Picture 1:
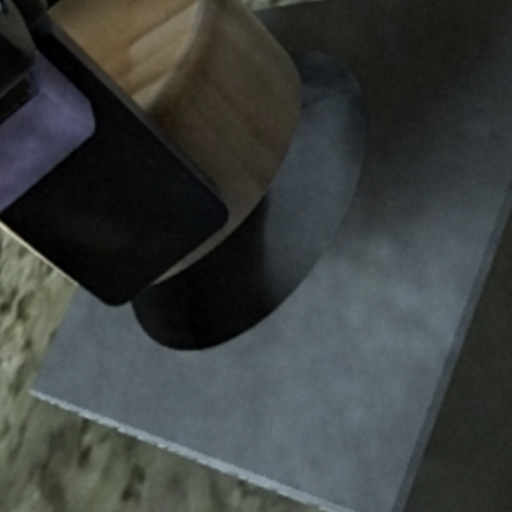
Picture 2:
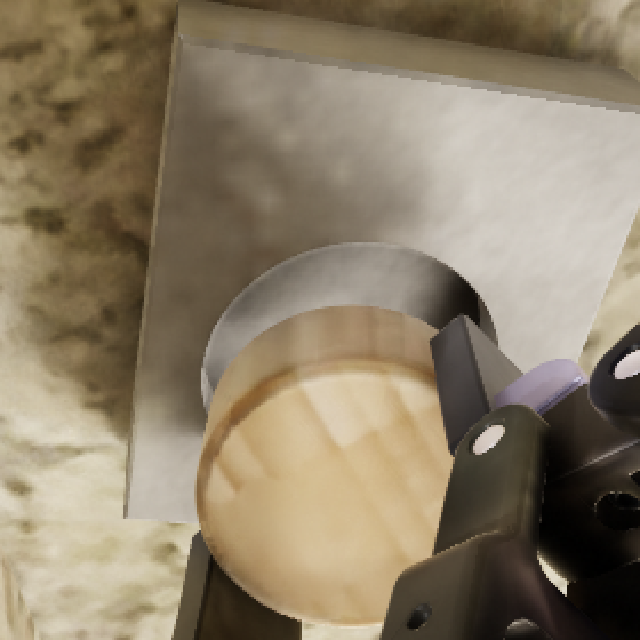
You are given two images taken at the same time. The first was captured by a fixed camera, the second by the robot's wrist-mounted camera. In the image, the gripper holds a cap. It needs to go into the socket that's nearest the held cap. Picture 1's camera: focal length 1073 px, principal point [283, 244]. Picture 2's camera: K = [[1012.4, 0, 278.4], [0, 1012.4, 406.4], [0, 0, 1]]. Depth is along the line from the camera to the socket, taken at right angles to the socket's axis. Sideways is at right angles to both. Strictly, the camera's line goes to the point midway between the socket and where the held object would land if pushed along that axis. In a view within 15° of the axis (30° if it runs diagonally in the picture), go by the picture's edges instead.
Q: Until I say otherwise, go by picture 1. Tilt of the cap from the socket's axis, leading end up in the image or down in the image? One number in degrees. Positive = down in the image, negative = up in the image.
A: 9
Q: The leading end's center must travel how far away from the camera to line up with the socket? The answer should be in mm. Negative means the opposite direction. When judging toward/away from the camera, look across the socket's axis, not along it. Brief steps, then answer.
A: Picture 1: leading end at [174, 162], socket at [237, 195]
Picture 2: leading end at [349, 434], socket at [351, 378]
Let g be the gap along the axis, d the offset away from picture 1's camera, and s the offset downward in picture 1
s ≈ 0.9 mm
In picture 1 it looks 11.2 mm out along the axis: 0.84 g + 0.54 d = 11.2
In picture 2 it looks -2.8 mm across the axis (right is positive): -0.66 d + 0.75 s = -2.8
Solving: g = 9.9 mm, d = 5.3 mm
So: -5.3
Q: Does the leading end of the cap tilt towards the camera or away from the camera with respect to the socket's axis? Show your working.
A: If it were straight, the cap would be seen about 61° from end-on
It's seen about 59° from end-on
Its back end leans 61 - 59 = 2° towards the camera, so its leading end points away from the camera
So: Away
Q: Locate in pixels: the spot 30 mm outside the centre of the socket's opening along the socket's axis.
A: [89, 101]
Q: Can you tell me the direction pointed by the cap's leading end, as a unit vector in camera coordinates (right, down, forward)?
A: [0.56, 0.54, 0.62]
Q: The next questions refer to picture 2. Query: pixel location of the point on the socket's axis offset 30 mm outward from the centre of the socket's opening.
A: [379, 483]
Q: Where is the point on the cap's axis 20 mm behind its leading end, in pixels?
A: [352, 497]
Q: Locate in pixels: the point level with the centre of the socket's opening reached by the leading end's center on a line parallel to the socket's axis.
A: [341, 402]
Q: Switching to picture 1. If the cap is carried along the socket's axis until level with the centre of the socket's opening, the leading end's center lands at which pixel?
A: [219, 190]
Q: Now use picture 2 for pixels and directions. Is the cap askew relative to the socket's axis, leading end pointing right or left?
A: Right
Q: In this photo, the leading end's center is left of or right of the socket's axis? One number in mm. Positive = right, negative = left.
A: -2.8
